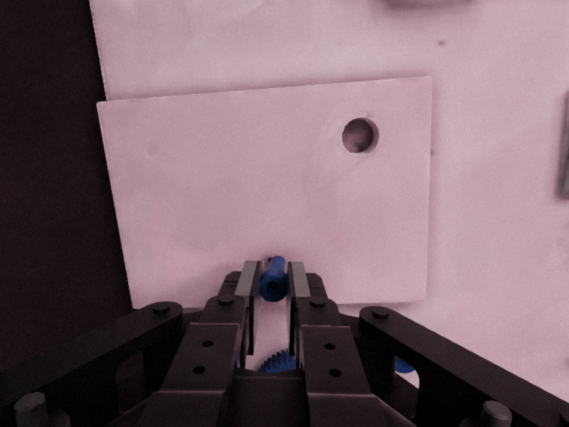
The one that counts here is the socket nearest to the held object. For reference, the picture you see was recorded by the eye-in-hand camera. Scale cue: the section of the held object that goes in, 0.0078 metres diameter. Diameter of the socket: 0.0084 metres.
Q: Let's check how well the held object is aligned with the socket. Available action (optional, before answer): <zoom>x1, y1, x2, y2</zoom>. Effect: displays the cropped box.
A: <zoom>220, 210, 320, 310</zoom>
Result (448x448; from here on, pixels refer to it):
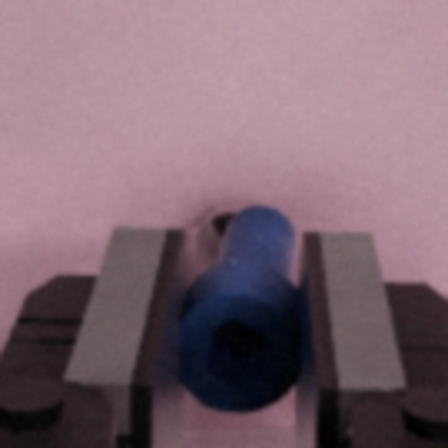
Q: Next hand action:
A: Swing the held object's rear end 2° toward the viewer, pivoting on its leading end. Move the held object 0.0026 m to the left and 0.0028 m away from the viewer. Then guide it straight in.
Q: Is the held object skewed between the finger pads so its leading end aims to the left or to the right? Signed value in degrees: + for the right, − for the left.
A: 4
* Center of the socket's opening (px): (232, 251)
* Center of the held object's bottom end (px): (260, 237)
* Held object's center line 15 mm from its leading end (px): (247, 299)
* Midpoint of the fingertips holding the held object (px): (240, 355)
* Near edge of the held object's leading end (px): (269, 205)
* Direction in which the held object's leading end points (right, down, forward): [0.07, -0.27, 0.96]
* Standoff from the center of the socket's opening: 0.0012 m
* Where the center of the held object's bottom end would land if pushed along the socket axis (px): (261, 233)
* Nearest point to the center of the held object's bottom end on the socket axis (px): (231, 255)
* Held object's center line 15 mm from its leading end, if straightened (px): (247, 293)
